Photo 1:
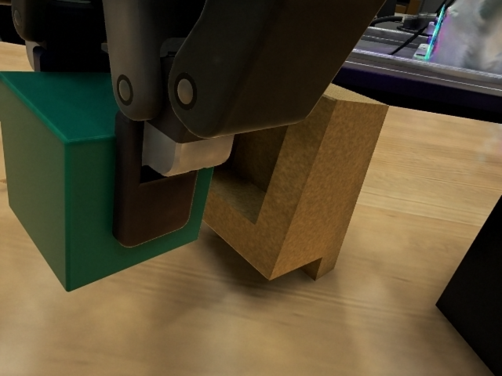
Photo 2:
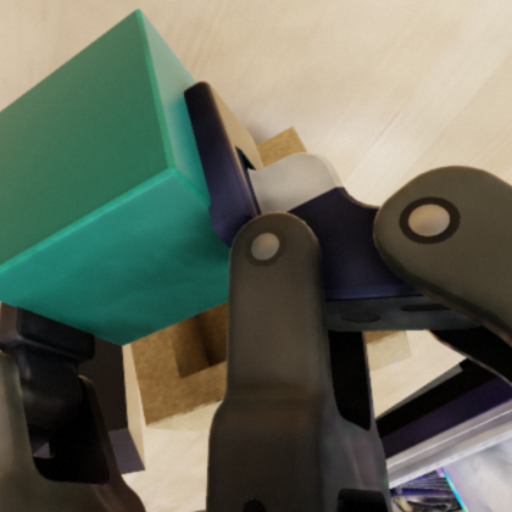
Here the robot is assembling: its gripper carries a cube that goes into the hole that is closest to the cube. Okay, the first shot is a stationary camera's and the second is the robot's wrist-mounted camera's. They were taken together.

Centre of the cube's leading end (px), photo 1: (170, 156)
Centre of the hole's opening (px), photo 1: (232, 147)
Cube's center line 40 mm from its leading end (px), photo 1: (48, 177)
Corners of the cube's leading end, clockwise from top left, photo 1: (142, 71), (225, 122), (198, 241), (132, 179)
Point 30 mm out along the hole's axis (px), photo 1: (169, 150)
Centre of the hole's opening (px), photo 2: (226, 276)
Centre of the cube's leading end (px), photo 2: (182, 236)
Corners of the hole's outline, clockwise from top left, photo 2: (147, 245), (269, 183), (332, 319), (180, 379)
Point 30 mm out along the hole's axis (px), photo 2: (183, 241)
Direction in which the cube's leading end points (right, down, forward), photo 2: [0.53, 0.43, 0.73]
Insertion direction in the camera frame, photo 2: [0.46, 0.39, 0.79]
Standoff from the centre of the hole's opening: 29.4 mm
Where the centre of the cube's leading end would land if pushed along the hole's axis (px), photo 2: (224, 271)
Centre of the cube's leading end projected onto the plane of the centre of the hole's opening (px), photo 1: (231, 152)
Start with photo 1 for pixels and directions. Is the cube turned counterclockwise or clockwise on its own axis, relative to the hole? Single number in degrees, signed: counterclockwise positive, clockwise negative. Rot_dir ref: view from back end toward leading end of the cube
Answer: -3
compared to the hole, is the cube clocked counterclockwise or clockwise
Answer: clockwise
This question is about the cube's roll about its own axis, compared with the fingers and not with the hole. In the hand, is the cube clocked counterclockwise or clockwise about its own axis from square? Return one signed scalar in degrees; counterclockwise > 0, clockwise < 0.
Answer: -1
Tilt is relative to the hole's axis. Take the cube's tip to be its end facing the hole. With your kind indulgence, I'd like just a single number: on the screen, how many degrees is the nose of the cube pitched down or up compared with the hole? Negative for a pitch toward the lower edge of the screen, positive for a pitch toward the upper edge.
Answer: +6°
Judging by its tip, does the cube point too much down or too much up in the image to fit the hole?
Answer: up
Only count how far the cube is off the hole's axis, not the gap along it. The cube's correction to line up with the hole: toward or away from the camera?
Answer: Toward
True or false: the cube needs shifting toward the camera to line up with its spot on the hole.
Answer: True
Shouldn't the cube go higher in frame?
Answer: Yes
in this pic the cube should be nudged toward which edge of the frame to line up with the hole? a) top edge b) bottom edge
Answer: a
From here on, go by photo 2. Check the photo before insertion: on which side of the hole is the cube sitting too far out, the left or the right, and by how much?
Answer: The left, 0.8 mm
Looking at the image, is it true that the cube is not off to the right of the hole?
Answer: Yes
